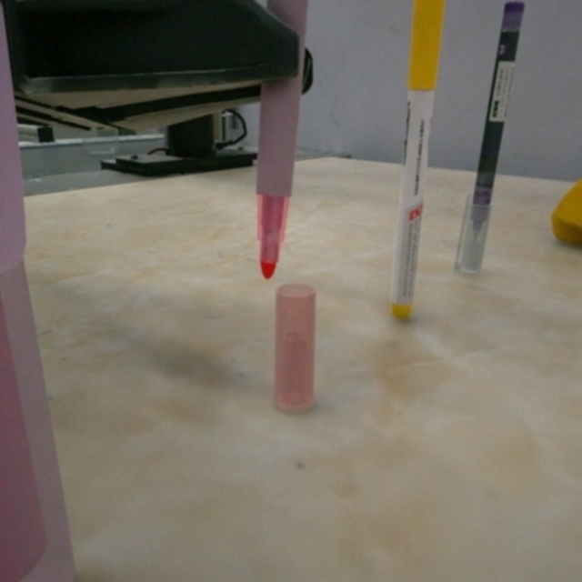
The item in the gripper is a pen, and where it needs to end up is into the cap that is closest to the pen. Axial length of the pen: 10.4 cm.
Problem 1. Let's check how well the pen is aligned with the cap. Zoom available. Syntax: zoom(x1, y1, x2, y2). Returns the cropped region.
zoom(190, 180, 330, 320)
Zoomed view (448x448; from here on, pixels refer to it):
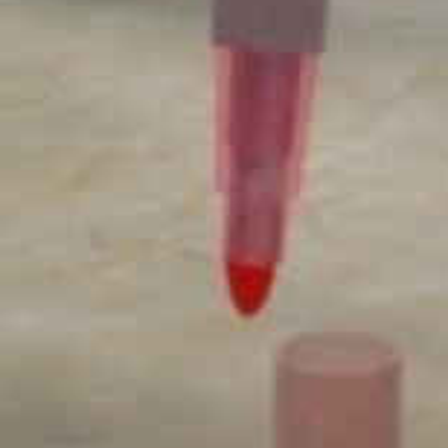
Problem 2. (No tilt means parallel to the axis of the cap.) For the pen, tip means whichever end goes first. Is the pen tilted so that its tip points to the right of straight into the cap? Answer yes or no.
no
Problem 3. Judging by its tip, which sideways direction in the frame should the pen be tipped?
Right
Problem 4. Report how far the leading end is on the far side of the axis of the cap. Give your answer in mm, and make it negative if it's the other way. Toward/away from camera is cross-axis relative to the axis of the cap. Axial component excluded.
4.1
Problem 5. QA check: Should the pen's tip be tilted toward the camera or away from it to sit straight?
The tip should be tilted 12° away from the camera.
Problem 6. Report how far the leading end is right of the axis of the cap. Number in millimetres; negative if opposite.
-9.0
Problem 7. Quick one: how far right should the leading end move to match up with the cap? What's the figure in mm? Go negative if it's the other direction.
9.0
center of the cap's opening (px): [338, 350]
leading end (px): [247, 318]
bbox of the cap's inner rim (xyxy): [283, 332, 393, 370]
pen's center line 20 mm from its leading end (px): [262, 115]
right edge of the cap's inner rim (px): [394, 351]
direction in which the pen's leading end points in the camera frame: [-0.08, 0.99, 0.15]
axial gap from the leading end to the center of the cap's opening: 1.9 mm
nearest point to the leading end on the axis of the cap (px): [339, 332]
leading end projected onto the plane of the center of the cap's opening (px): [247, 335]
